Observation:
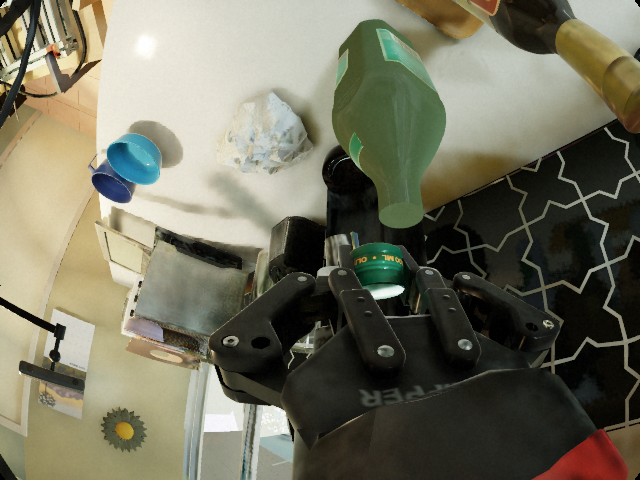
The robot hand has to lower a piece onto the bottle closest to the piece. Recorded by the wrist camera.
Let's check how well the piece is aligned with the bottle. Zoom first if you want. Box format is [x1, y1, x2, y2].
[300, 200, 440, 340]
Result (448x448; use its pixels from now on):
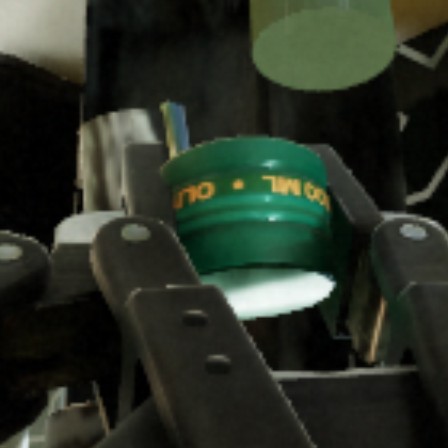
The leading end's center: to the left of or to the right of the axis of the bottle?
Left
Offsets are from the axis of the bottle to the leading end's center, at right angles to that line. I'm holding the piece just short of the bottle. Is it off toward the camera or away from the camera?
It's off away from the camera.
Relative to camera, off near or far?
Far
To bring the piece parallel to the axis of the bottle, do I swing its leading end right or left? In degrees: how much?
4° right
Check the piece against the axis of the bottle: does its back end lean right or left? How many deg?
4° right
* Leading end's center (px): [240, 172]
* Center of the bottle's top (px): [324, 52]
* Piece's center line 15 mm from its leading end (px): [246, 250]
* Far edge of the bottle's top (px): [323, 91]
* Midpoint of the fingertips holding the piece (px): [223, 188]
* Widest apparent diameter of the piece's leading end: 170 px
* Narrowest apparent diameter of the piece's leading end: 73 px
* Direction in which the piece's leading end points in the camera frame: [0.02, -0.88, 0.47]
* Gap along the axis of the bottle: 14.5 mm
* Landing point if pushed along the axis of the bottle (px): [239, 104]
